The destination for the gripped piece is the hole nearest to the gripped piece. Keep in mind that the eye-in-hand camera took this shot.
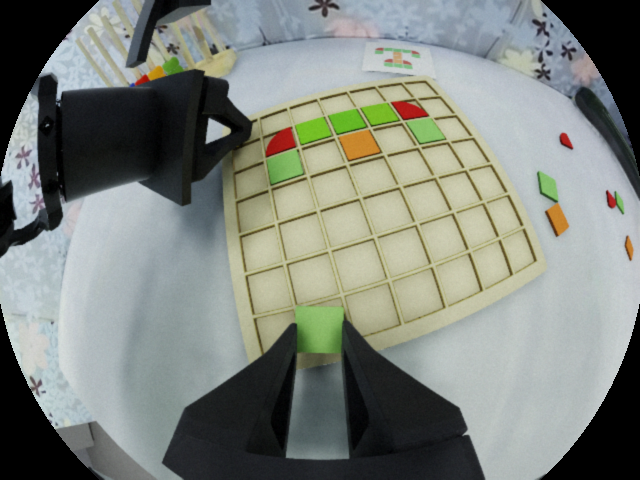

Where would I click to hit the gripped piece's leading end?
(319, 329)
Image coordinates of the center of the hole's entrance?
(324, 324)
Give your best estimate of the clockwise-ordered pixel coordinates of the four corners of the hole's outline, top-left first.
(297, 308), (340, 297), (352, 339), (307, 350)
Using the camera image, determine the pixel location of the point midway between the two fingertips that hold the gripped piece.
(319, 331)
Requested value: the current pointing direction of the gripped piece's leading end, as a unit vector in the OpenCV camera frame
[0.06, 0.23, 0.97]
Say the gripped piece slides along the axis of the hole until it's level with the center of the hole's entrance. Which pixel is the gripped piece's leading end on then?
(322, 327)
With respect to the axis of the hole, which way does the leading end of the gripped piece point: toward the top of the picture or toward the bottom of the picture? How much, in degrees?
Hard to tell from this view: somewhere between 23 degrees up and 13 degrees down. I'd look again from closer, or from another side.
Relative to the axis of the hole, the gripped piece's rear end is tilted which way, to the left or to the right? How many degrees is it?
Hard to tell from this view: probably between 23 degrees left and 12 degrees right. A closer look or another angle would help.
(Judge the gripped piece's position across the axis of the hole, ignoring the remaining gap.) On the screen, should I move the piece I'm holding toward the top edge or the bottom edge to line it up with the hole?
top
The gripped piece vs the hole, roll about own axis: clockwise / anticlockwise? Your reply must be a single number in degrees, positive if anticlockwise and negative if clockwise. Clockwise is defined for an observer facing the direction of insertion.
-16
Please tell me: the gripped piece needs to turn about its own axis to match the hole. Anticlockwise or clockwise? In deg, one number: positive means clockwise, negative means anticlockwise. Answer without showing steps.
-16
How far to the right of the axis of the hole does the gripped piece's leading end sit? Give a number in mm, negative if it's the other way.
-1
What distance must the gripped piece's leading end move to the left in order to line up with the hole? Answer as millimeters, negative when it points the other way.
-1
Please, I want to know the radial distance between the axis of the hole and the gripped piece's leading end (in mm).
2 mm
